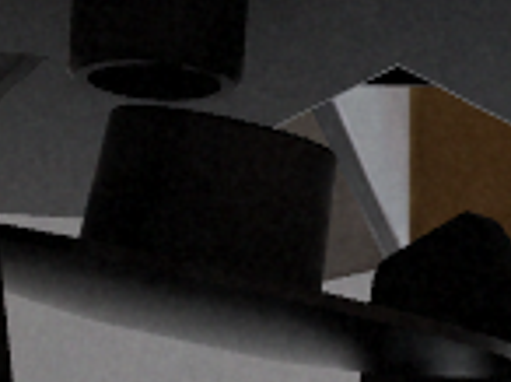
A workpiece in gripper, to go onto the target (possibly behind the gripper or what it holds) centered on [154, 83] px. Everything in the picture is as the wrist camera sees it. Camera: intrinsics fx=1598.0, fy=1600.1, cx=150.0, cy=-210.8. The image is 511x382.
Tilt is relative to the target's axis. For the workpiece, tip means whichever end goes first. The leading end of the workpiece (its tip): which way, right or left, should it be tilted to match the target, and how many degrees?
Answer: Left, 8°
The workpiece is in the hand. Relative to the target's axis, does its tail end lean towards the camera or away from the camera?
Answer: away
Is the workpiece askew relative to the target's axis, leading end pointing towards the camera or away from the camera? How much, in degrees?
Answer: 6° towards
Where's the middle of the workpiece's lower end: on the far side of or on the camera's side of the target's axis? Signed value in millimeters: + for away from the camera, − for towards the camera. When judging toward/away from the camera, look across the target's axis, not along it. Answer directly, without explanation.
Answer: -3
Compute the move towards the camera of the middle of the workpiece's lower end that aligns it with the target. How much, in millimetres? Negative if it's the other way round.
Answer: -3
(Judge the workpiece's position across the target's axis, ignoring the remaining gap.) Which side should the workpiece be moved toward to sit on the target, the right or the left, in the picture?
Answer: left
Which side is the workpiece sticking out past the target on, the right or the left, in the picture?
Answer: right
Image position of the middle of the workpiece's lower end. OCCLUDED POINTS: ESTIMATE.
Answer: [224, 132]
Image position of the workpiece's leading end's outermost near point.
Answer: [226, 115]
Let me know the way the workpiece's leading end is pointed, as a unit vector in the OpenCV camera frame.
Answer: [0.21, -0.92, 0.32]
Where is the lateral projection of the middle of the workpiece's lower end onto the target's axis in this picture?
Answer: [150, 134]
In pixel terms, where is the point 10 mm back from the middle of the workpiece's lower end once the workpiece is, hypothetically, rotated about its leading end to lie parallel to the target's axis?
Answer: [217, 257]
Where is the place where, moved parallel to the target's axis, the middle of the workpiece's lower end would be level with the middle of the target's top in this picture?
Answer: [227, 80]
